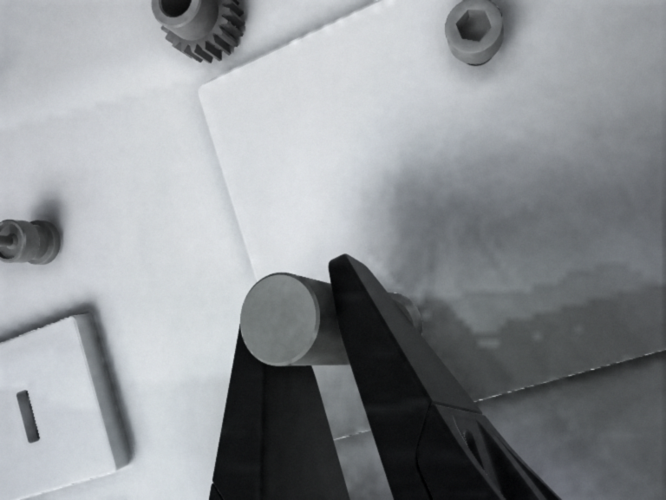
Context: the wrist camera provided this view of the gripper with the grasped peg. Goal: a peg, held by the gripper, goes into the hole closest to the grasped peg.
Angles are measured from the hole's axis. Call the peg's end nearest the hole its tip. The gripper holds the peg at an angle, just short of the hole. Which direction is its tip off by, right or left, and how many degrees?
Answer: Right, 9.8 degrees
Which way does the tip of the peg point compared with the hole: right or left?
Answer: Right
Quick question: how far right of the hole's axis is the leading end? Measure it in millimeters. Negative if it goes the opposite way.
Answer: 0
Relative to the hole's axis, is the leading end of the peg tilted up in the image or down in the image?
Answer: down
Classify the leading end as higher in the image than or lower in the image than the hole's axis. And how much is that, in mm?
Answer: 1 mm lower
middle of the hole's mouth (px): (389, 325)
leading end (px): (383, 330)
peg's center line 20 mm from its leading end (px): (349, 326)
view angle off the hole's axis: 12.7°
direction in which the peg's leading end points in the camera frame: [0.44, 0.16, 0.88]
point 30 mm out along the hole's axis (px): (361, 339)
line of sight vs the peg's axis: 21.7°
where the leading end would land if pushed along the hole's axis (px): (389, 327)
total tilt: 12.9°
